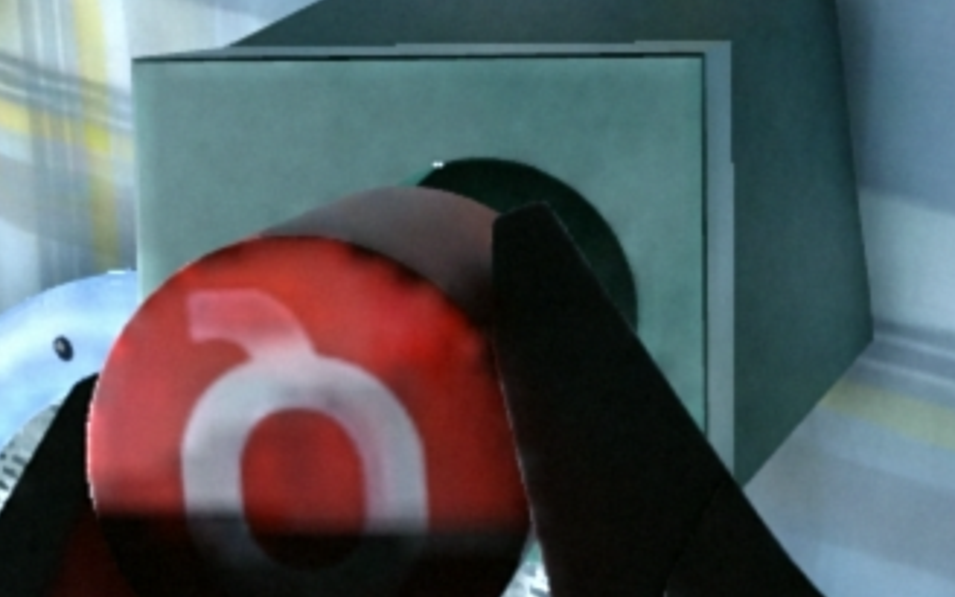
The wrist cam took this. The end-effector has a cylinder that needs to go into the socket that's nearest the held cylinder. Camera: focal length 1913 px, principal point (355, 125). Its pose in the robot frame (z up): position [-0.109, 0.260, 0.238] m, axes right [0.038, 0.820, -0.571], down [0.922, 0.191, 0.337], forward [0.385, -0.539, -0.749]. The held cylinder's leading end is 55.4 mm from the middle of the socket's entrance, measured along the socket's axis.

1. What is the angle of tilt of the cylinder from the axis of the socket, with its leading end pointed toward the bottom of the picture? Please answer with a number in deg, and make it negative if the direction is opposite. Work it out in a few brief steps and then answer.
Leading end at (410, 374)
20 mm back along its center line: (338, 436)
If it were straight, that would be at (336, 434)
The difference has a component of 1.2 px toward the bottom of the picture
At about 14.62 px/mm, that's 1.2 / 14.62 = 0.1 mm
Its rear end leans asin(0.1 / 20) = 0° that way
Answer: 0
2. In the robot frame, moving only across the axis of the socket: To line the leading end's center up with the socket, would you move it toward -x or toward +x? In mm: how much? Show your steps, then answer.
Move to the right ≈ -6.0 mm, along [-0.05, 0.94, -0.34]
Move toward the bottom of the picture ≈ 4.8 mm, along [0.95, 0.15, 0.27]
x: -6.0 × -0.05 + 4.8 × 0.95 = 4.9 mm
Answer: +x, 4.9 mm
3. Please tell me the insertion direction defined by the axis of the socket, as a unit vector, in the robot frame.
[0.31, -0.31, -0.90]
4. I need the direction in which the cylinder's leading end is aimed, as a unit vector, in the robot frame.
[0.30, -0.31, -0.90]
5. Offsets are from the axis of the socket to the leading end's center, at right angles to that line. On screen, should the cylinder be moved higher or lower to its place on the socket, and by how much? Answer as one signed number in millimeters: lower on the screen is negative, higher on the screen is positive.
-4.8 mm
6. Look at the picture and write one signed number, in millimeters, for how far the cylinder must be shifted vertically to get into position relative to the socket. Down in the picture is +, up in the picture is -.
+4.8 mm
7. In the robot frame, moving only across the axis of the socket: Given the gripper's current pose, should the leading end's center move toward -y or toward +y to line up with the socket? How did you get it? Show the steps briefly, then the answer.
Move to the right ≈ -6.0 mm, along [-0.05, 0.94, -0.34]
Move toward the bottom of the picture ≈ 4.8 mm, along [0.95, 0.15, 0.27]
y: -6.0 × 0.94 + 4.8 × 0.15 = -4.9 mm
Answer: -y
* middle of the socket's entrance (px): (484, 310)
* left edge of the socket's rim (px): (337, 302)
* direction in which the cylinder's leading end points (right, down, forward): [0.27, -0.08, 0.96]
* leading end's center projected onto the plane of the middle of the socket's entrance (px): (541, 267)
